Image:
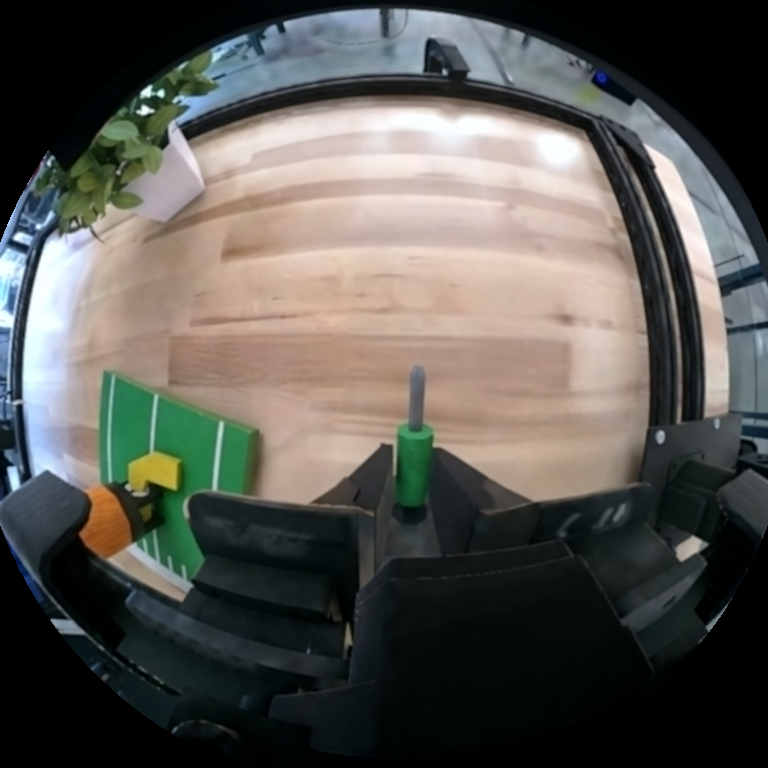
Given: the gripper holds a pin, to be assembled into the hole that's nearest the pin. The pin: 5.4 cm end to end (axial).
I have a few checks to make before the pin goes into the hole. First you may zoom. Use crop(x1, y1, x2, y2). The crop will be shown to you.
crop(300, 370, 510, 580)
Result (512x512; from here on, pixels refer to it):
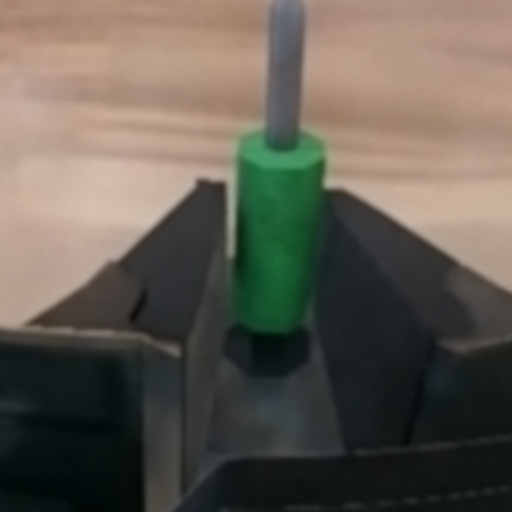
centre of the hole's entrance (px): (268, 344)
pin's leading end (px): (270, 307)
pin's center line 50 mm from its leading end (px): (287, 17)
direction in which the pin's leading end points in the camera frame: [-0.01, 0.95, 0.30]
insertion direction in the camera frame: [0.02, 0.91, 0.41]
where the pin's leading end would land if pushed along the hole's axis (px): (269, 332)
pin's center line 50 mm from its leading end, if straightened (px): (283, 32)
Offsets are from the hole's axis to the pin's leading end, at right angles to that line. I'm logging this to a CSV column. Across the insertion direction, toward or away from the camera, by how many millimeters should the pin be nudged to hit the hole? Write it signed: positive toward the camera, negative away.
2.8
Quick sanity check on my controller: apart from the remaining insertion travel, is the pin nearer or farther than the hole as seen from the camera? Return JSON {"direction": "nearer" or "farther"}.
{"direction": "farther"}
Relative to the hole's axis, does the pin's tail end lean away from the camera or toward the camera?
away
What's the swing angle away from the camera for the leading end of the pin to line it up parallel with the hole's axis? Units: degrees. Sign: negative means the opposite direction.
7
